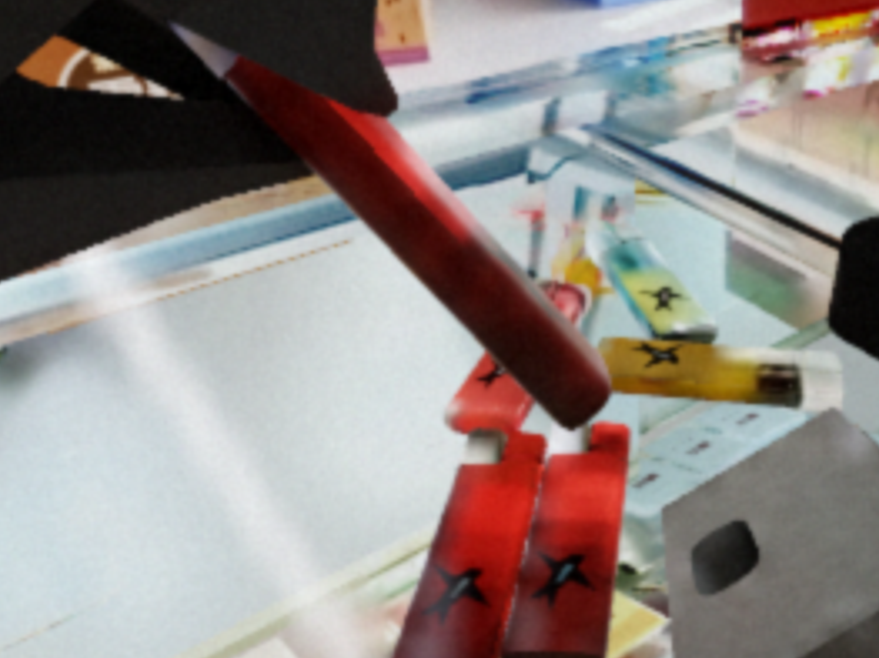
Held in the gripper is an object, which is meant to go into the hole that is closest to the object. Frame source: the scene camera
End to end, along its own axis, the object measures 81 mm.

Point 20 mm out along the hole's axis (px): (657, 447)
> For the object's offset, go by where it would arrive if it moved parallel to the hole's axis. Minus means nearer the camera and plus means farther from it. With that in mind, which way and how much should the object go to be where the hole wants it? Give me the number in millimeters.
-5 mm
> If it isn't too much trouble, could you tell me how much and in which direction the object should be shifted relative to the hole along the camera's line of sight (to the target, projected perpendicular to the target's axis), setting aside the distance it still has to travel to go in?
5 mm toward the camera
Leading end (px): (589, 397)
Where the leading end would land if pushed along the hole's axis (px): (690, 562)
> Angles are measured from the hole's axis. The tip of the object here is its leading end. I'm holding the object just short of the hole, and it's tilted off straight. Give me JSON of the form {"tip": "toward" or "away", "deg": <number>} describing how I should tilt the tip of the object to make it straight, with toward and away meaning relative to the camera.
{"tip": "toward", "deg": 9}
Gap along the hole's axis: 0.031 m
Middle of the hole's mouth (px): (723, 555)
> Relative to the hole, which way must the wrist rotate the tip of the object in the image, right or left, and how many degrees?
Left, 11 degrees
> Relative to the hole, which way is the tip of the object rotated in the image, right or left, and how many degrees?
Right, 11 degrees
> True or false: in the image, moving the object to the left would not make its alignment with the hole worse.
False
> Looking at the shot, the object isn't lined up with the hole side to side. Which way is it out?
Left
